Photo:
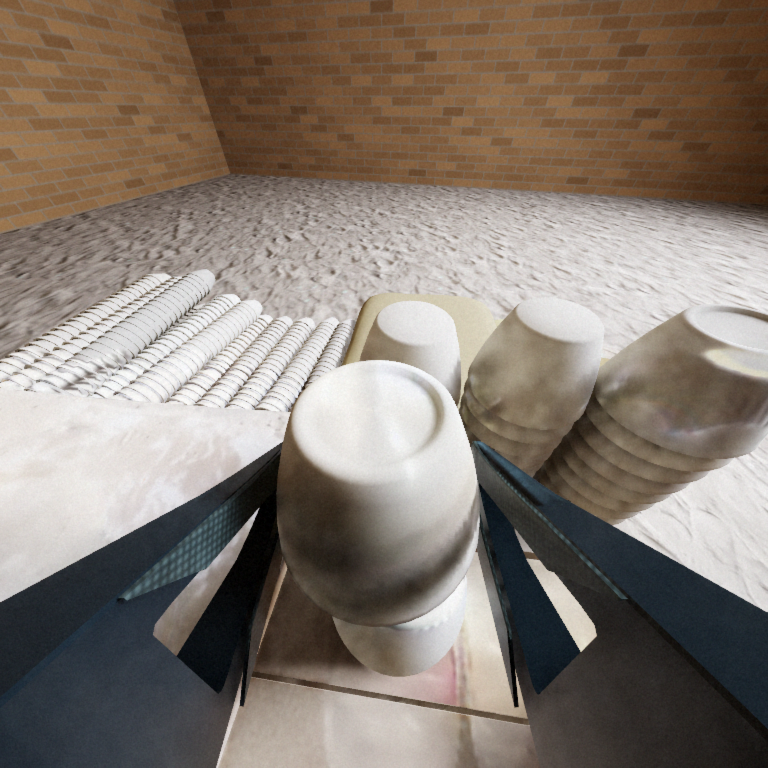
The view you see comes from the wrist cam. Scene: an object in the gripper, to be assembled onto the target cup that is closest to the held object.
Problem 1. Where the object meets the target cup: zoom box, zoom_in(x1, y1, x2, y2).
zoom_in(140, 320, 530, 710)
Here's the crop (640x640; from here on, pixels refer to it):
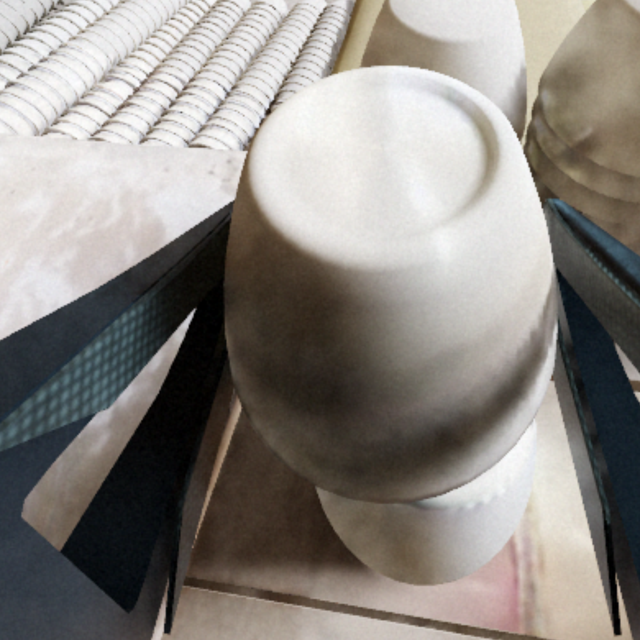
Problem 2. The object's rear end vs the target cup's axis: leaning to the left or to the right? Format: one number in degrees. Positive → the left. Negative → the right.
1
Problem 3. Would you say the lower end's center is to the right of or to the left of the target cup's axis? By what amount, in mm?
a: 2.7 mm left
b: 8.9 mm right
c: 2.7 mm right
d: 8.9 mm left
d
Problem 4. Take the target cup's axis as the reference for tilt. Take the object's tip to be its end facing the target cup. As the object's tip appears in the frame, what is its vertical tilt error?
Tip tilted down
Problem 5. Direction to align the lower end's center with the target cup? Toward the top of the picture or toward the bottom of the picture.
Down
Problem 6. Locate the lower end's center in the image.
(392, 295)
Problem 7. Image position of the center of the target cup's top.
(430, 387)
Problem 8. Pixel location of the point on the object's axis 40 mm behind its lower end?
(385, 174)
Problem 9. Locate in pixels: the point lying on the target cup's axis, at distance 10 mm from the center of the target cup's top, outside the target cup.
(432, 377)
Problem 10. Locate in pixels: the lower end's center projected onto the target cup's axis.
(436, 361)
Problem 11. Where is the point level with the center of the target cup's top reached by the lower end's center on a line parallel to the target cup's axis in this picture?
(393, 328)
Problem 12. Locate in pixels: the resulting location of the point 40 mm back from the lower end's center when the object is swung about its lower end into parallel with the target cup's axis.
(390, 197)
